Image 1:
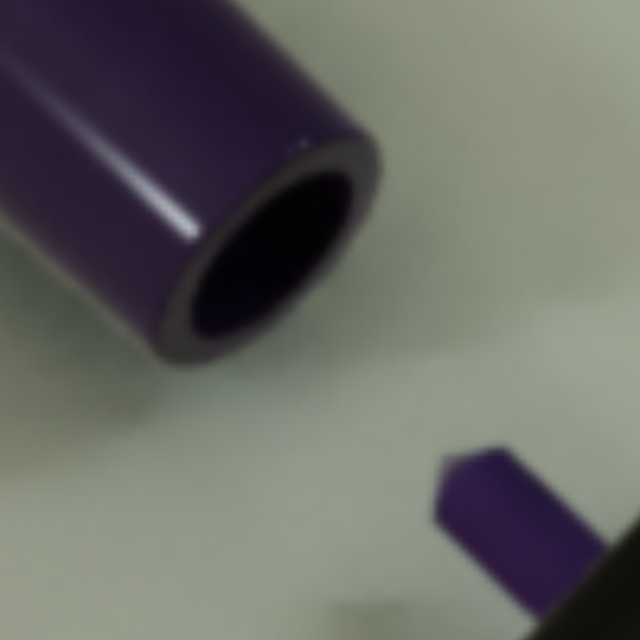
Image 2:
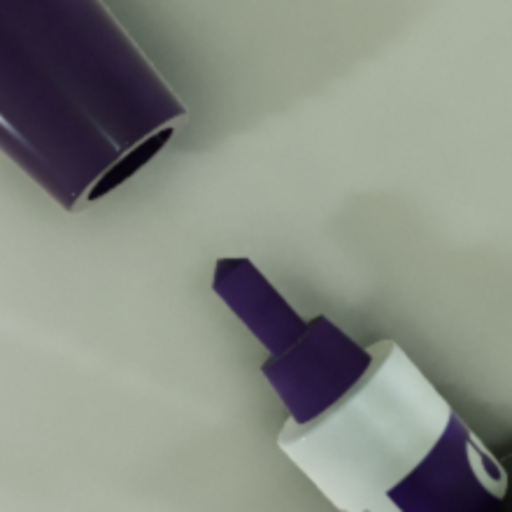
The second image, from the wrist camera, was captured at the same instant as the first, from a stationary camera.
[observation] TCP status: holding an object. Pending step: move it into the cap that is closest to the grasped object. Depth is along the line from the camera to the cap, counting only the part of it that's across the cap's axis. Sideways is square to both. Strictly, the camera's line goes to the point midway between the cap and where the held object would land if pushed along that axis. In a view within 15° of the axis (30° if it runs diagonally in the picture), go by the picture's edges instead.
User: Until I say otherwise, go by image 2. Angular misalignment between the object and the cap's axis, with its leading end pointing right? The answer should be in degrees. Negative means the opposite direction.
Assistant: 1

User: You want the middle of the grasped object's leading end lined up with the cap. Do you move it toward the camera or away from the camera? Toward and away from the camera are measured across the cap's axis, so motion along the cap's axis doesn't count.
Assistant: toward

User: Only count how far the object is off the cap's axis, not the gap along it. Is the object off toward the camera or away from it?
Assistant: away

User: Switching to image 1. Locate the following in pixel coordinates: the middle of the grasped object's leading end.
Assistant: [440, 456]

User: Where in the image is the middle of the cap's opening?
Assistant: [272, 255]

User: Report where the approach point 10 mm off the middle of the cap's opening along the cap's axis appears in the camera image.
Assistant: [417, 390]

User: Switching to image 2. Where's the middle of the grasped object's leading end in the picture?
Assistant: [216, 258]

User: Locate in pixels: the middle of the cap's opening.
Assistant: [131, 163]

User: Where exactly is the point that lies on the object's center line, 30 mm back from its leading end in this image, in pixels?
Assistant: [397, 460]

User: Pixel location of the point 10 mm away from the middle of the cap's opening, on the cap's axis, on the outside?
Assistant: [199, 237]

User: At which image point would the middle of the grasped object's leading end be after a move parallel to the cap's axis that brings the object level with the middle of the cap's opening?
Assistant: [131, 167]

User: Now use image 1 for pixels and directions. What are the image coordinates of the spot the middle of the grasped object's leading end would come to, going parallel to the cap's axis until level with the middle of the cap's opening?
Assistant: [253, 280]
